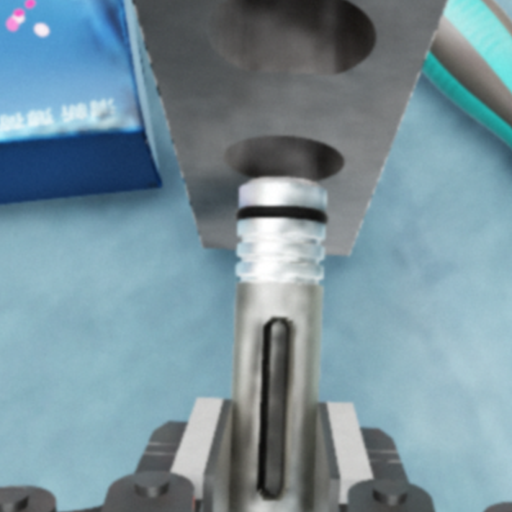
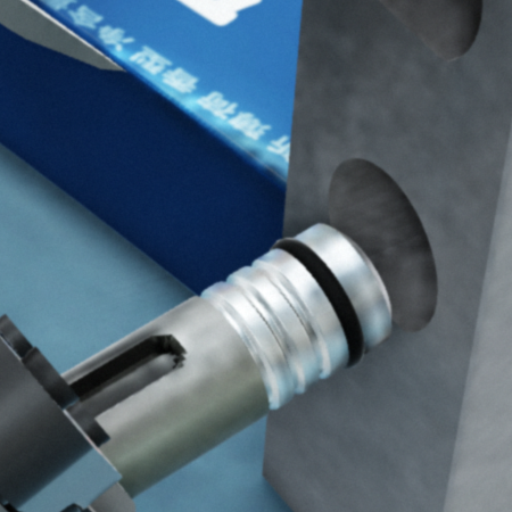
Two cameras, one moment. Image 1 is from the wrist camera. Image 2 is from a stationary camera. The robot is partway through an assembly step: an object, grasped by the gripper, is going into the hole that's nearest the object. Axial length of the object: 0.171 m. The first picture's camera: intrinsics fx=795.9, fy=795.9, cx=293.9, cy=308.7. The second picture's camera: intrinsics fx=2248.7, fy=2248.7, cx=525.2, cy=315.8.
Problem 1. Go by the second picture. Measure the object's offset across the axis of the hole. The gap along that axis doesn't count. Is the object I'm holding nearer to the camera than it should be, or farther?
It's farther than it should be.
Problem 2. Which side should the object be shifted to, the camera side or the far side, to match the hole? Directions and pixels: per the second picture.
The camera side, 3.1 mm.
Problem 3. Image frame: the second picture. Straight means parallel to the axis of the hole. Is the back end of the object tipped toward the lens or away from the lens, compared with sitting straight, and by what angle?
Away from the lens, 8°
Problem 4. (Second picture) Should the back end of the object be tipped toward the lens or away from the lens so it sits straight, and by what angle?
Toward the lens, 8°
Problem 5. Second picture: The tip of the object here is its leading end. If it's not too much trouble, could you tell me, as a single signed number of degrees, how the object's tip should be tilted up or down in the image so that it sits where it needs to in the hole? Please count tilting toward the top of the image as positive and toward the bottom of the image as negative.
-7°
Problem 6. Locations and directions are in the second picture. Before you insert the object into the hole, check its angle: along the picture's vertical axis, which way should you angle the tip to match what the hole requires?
Down
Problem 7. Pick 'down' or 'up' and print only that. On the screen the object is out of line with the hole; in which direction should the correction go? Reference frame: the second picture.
up
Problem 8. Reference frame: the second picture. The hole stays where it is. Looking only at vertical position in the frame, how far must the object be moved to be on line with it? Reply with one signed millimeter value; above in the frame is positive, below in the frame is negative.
+2.5 mm
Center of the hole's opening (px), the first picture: [284, 161]
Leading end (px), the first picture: [283, 183]
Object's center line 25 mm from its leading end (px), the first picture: [278, 308]
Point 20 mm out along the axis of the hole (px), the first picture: [279, 260]
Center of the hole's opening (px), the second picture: [381, 246]
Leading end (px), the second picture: [360, 277]
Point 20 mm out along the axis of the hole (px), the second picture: [250, 303]
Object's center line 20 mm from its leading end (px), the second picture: [230, 355]
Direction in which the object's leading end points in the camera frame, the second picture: [0.78, -0.50, 0.38]
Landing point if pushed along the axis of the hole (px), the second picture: [379, 268]
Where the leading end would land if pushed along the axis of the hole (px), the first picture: [284, 168]
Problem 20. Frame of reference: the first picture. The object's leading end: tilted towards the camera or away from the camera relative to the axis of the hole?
Towards
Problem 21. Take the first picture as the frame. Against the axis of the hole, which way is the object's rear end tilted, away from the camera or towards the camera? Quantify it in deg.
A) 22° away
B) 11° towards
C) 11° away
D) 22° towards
C
